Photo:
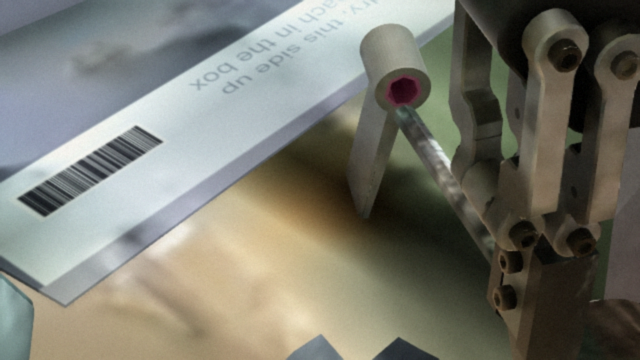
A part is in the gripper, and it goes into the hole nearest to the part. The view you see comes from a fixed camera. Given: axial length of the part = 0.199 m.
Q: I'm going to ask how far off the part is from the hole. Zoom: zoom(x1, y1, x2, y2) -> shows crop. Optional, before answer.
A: zoom(360, 40, 490, 170)
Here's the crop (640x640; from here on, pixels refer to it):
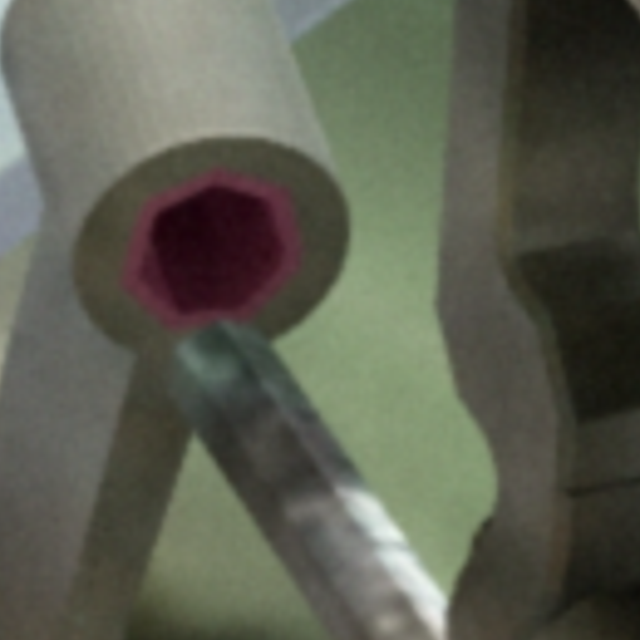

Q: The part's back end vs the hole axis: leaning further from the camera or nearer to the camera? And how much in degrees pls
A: 3° further

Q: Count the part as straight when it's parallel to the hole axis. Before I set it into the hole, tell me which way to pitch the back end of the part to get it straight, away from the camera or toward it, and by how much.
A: Toward the camera by 3°

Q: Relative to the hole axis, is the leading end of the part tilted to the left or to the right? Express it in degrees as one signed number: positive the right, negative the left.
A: -8

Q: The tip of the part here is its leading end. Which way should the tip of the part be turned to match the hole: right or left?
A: Right

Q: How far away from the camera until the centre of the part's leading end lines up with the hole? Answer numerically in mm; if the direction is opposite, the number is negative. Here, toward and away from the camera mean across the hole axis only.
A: -3.9

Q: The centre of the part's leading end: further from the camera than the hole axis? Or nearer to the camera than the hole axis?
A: Further

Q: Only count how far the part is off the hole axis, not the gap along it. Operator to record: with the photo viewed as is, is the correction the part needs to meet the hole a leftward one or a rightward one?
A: Rightward

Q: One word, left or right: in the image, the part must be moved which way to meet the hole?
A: right

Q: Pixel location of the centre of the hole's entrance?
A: (211, 250)

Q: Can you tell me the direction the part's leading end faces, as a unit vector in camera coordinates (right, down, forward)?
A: [-0.32, -0.62, 0.72]

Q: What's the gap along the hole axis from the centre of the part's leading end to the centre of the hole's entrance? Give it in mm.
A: 5.0 mm

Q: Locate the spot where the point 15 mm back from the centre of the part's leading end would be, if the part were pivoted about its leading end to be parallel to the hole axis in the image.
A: (274, 526)

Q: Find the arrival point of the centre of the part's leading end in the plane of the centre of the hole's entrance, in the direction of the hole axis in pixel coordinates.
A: (198, 310)

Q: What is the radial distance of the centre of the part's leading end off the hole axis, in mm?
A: 4.3
